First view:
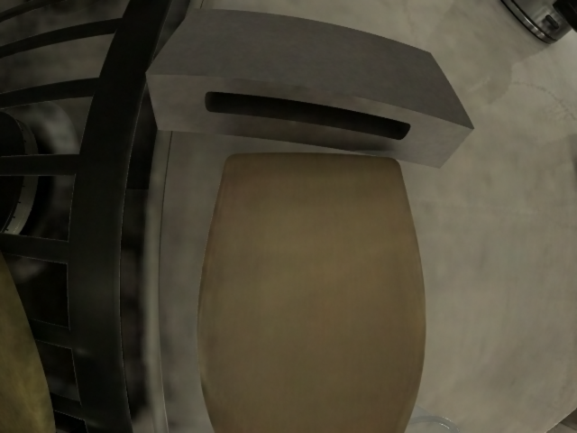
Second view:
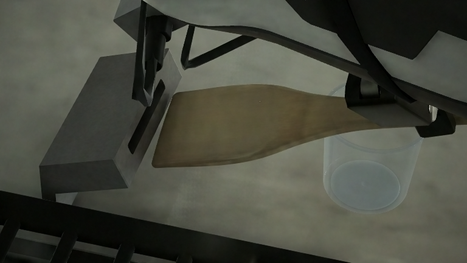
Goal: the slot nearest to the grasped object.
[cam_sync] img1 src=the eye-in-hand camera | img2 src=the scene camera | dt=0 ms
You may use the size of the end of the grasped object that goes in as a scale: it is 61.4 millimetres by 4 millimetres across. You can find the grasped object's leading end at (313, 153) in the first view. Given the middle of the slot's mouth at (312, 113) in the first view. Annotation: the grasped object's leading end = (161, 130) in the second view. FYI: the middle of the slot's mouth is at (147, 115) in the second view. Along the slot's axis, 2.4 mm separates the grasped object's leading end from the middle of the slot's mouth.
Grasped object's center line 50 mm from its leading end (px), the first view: (313, 304)
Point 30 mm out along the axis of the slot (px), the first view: (315, 196)
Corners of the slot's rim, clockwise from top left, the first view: (204, 91), (413, 124), (402, 140), (205, 111)
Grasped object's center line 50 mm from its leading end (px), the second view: (233, 124)
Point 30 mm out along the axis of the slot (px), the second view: (189, 111)
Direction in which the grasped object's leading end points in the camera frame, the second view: [-0.90, 0.07, 0.43]
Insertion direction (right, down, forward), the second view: [-0.90, 0.09, 0.43]
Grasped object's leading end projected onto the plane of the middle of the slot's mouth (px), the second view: (158, 130)
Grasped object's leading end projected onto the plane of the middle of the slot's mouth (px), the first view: (313, 148)
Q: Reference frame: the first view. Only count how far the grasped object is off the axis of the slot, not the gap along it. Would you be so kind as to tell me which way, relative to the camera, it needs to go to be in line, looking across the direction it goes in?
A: Toward the camera
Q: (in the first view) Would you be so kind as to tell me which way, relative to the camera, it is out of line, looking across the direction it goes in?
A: Away from the camera
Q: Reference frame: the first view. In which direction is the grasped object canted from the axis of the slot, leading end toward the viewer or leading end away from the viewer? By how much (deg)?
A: Toward, 1°
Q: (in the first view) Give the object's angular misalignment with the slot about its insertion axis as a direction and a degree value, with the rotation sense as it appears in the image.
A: anticlockwise 11 deg
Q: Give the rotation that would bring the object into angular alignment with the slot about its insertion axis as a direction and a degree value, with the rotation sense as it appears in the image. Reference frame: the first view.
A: clockwise 11 deg
